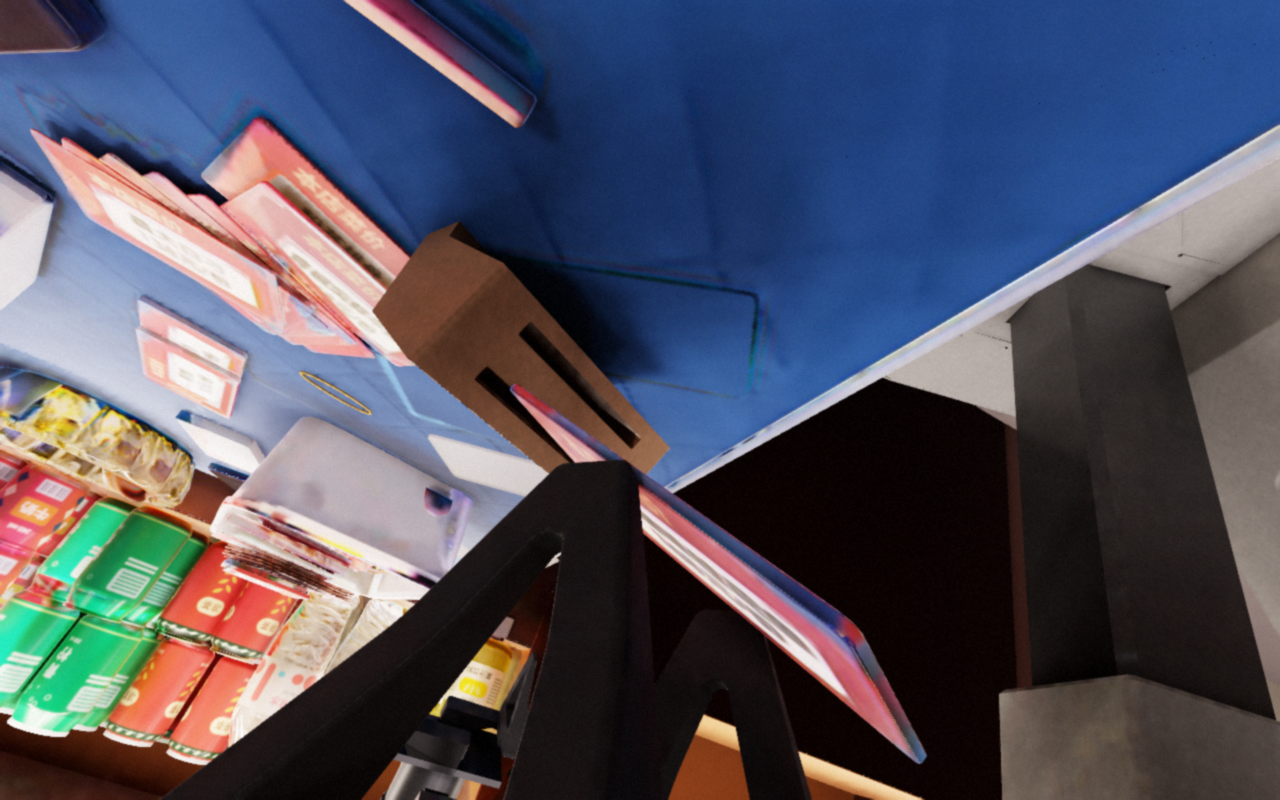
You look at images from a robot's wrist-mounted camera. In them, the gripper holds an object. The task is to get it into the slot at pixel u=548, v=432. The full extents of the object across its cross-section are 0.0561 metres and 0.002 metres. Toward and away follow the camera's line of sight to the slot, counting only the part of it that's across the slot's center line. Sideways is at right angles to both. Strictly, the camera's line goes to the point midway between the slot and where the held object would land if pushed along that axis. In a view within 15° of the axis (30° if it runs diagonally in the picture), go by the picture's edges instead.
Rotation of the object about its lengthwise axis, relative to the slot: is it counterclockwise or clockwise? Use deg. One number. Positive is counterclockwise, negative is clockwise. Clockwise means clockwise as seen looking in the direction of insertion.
-5
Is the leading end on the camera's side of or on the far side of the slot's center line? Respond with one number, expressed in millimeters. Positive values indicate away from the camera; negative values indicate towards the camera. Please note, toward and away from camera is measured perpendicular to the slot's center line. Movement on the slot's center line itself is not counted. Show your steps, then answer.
Leading end at (574, 456), slot at (548, 432)
Gap along the axis ≈ 28.2 mm
Pushed straight in, it lands at (530, 414)
Its miss has a component of 25.6 px towards the camera
Scale that way ≈ 2.83 px/mm
Offset = 25.6 / 2.83 = 9.0 mm
So: -9.0
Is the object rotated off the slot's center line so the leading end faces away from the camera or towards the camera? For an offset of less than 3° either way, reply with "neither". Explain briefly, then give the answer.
If it were straight, the object would be seen about 39° from end-on
It's seen about 39° from end-on
Its rear end leans 39 - 39 = 0°
So: neither
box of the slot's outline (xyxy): [473, 365, 607, 487]
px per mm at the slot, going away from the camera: 2.7
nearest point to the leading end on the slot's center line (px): (593, 476)
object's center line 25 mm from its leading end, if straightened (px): (626, 506)
